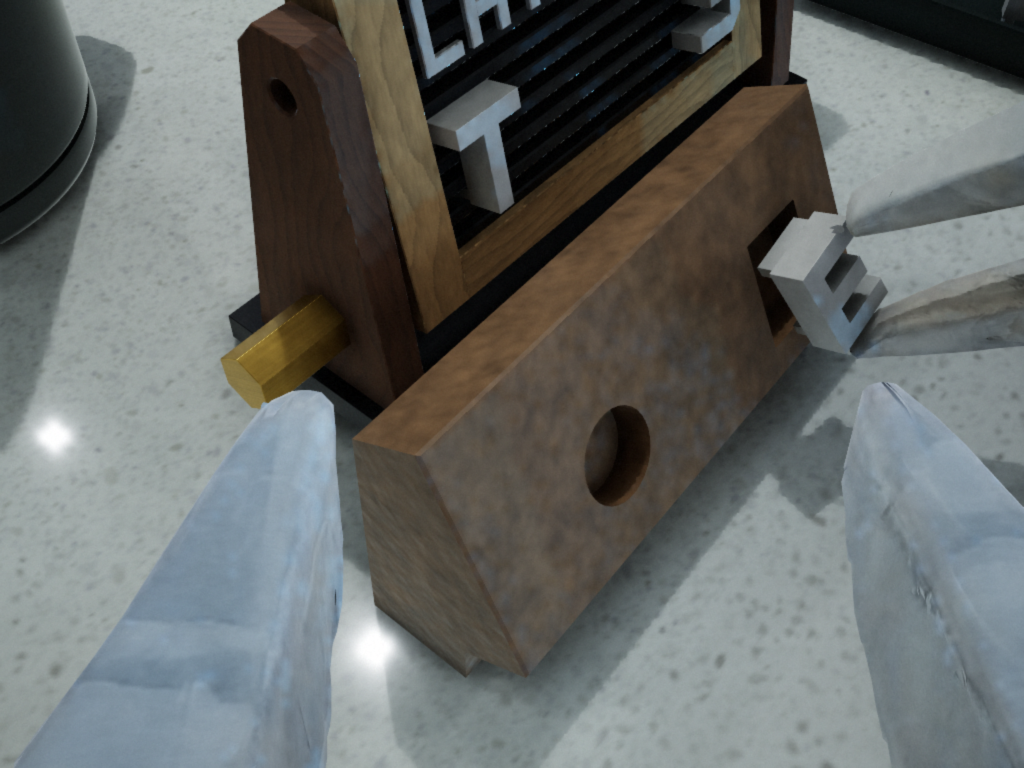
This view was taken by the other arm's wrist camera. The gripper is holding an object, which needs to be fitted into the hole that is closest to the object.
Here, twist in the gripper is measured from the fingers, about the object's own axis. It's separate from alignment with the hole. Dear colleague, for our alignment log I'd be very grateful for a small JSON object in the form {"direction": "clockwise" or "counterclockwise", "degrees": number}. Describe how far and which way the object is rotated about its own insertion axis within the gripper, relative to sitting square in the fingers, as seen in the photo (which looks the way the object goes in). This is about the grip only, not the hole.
{"direction": "counterclockwise", "degrees": 9}
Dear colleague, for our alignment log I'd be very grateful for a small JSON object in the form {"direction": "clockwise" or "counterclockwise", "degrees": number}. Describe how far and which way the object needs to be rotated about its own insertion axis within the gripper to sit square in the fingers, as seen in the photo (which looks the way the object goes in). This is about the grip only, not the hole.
{"direction": "clockwise", "degrees": 9}
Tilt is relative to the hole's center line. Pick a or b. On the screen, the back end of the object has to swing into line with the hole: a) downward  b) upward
b
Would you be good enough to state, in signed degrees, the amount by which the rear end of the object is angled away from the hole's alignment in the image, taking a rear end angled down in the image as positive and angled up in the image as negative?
+6°
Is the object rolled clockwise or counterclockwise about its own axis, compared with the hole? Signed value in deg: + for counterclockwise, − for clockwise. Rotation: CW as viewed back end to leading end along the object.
17
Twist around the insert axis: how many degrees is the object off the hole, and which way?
17°, counterclockwise
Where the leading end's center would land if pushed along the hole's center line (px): (783, 275)
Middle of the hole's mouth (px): (784, 273)
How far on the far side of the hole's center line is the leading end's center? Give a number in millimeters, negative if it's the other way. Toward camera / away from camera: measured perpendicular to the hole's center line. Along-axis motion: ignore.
-0.5
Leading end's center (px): (795, 276)
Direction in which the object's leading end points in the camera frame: [-0.61, -0.23, 0.76]
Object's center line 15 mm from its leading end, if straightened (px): (845, 280)
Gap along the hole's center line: 3.6 mm
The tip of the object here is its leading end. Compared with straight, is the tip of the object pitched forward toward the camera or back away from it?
The tip is pitched back away from the camera.
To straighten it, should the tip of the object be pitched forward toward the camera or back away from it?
The tip should be pitched forward toward the camera.
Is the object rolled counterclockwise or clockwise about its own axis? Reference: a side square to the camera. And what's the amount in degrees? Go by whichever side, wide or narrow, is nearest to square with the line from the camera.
Clockwise, 34 degrees
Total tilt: 9 degrees
